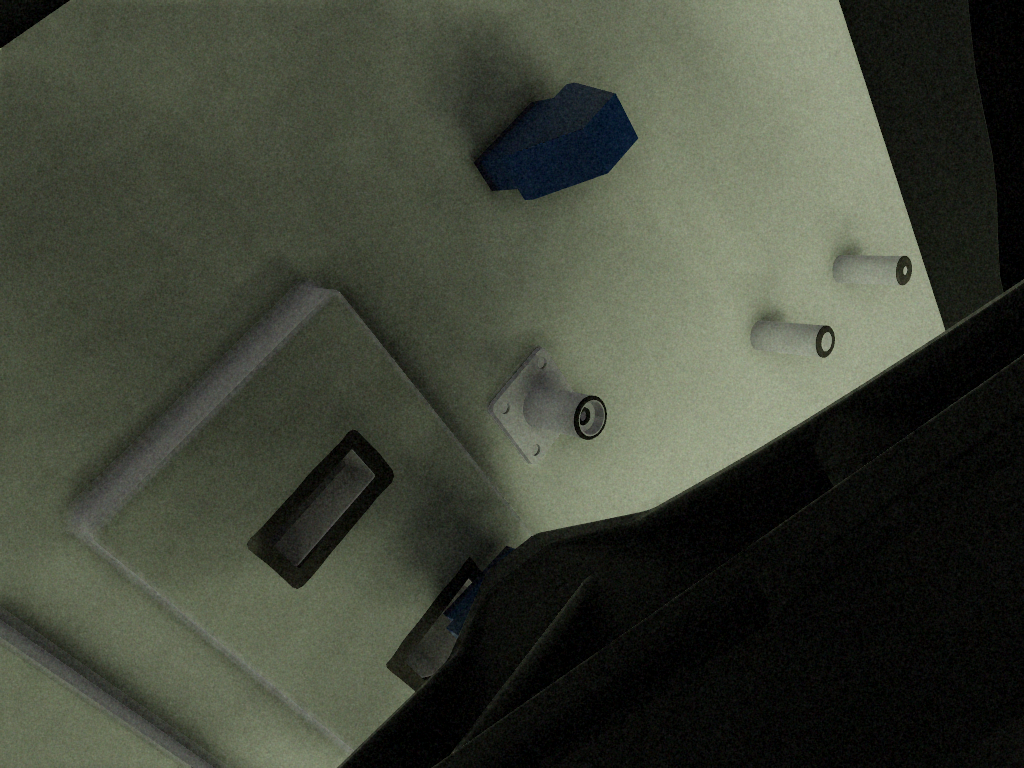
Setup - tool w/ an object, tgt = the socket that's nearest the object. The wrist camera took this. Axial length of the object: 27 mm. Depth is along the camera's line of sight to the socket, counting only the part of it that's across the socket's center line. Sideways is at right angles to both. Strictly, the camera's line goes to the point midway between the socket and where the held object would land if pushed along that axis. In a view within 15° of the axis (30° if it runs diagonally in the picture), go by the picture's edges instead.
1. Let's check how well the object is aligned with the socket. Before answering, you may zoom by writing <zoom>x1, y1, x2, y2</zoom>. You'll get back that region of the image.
<zoom>290, 410, 630, 750</zoom>
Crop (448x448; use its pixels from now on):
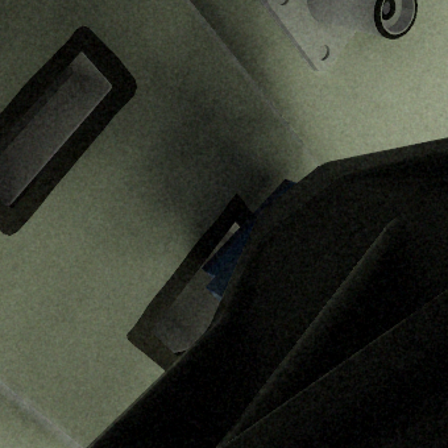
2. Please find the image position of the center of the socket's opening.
(213, 294)
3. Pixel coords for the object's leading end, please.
(263, 243)
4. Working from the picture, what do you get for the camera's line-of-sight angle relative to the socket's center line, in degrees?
42 deg
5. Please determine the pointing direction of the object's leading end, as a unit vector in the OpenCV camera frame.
[-0.39, 0.05, 0.92]
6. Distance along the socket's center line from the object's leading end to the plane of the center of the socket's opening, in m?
0.0045 m
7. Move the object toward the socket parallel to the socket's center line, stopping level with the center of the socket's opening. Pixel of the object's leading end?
(243, 233)
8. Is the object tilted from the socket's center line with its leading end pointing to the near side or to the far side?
far side
